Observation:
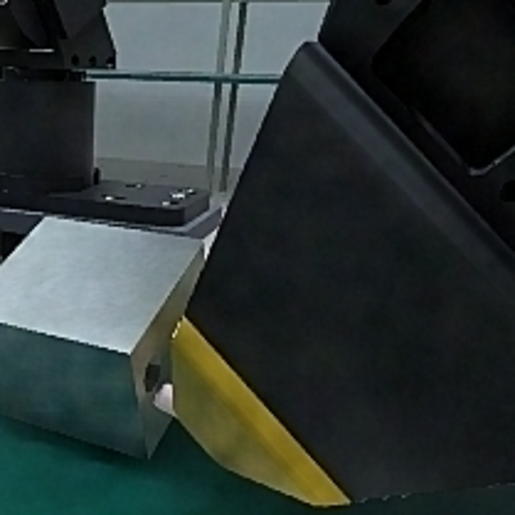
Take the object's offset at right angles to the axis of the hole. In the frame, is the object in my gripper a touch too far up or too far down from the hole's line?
down
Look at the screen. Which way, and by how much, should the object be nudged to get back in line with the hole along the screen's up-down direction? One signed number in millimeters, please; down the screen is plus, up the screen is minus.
-4 mm
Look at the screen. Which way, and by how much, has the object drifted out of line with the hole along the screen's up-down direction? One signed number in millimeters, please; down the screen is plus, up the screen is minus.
+4 mm
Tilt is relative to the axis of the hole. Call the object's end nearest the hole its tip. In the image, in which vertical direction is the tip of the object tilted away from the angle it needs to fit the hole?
Up
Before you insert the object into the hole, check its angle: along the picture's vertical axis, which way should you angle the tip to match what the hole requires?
Down
